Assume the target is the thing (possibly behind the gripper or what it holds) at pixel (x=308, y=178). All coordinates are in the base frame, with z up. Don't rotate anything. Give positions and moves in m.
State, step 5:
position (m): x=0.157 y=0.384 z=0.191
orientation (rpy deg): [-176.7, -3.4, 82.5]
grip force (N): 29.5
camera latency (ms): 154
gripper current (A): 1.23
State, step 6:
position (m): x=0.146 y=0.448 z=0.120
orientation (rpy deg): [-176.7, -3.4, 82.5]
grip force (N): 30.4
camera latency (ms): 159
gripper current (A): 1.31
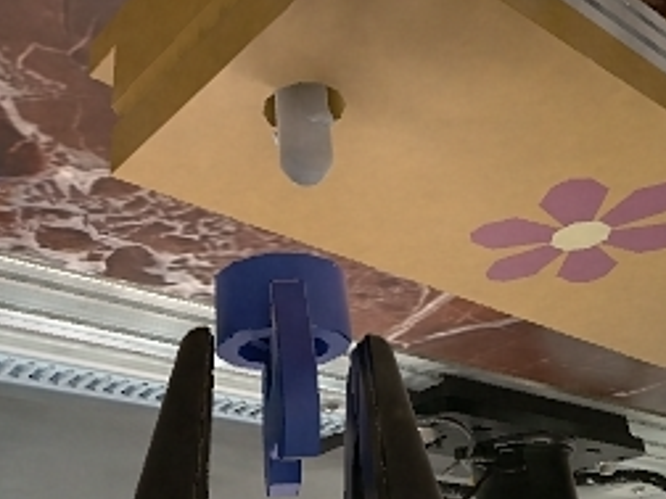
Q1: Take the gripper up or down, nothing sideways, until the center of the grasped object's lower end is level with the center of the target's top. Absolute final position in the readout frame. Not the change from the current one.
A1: x=0.146 y=0.448 z=0.104
